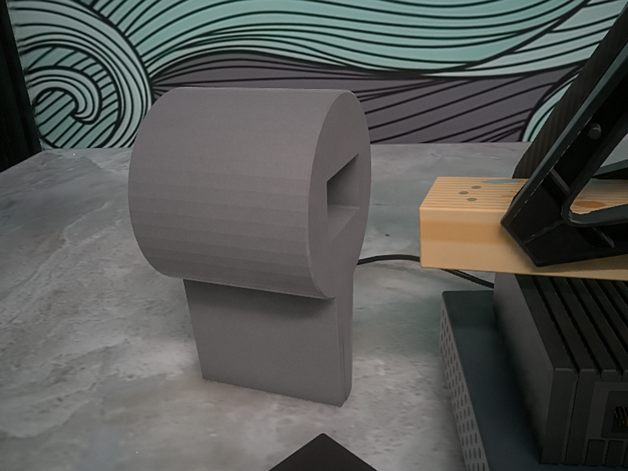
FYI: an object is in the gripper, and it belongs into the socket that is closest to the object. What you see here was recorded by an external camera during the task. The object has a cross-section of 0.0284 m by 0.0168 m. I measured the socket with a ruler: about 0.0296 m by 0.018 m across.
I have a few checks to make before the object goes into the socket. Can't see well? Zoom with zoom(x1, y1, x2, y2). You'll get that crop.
zoom(290, 60, 560, 330)
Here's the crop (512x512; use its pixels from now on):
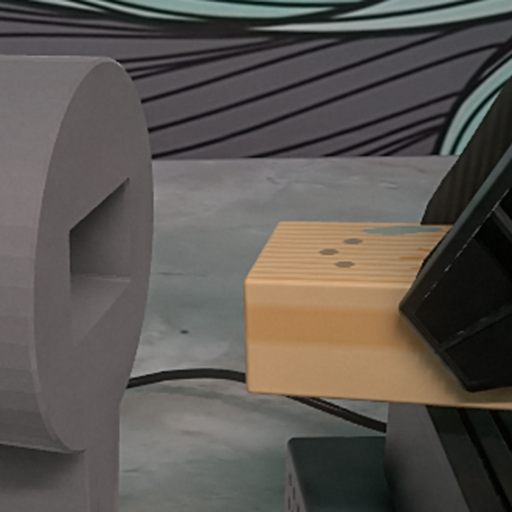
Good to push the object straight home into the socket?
Not yet. Tilt the object's tail end 3.1° down in the image, pivoting on its leading end. Shift the object 4.5 mm up in the image and 1.2 mm closer to the camera. Then slide it straight in.
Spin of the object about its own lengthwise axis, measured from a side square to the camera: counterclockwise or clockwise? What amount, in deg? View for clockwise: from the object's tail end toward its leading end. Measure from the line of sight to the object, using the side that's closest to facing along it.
20.3° counterclockwise
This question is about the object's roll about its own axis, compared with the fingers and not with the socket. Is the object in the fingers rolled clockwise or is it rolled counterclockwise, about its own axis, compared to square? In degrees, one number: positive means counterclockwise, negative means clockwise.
-0.3
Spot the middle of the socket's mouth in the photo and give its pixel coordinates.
(102, 259)
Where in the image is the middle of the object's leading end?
(262, 302)
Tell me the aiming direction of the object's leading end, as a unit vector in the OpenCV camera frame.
[-0.93, -0.05, 0.35]
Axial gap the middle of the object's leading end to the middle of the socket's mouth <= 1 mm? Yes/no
no
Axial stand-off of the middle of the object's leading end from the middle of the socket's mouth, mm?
24.5 mm
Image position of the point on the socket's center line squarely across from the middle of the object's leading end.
(264, 272)
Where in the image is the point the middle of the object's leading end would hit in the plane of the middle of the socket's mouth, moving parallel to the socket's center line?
(102, 288)
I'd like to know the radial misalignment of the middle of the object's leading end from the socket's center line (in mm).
4.6
